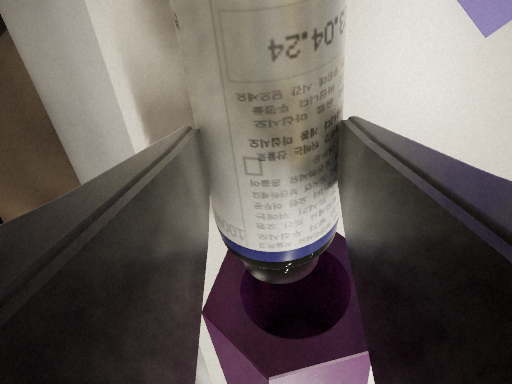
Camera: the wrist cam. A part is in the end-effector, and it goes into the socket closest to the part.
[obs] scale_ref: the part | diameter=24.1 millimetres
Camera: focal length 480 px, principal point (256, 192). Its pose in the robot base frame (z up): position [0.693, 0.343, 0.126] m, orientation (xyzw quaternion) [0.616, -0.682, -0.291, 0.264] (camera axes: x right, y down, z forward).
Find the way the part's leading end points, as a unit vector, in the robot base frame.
[-1.00, 0.01, 0.10]

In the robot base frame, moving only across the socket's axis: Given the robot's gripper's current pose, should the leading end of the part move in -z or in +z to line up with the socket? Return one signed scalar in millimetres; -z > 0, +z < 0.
2

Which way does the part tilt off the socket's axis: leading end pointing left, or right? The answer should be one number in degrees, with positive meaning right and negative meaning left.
-1

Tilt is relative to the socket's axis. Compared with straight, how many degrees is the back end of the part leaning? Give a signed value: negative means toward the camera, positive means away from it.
+6°

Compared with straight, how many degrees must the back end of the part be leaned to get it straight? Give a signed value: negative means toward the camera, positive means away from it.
-6°

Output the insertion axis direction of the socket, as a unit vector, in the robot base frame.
[-1.00, 0.00, 0.00]

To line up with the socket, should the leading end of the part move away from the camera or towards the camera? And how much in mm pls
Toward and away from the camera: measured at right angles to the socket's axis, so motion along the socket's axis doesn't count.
2 mm away
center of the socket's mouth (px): (294, 287)
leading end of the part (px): (280, 253)
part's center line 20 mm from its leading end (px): (274, 179)
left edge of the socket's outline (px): (240, 291)
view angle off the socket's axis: 32°
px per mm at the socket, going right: 4.3

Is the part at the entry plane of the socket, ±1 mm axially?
no
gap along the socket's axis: 16 mm
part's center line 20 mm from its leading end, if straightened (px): (273, 187)
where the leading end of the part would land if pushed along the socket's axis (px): (285, 294)
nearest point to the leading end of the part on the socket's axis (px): (291, 246)
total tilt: 6°
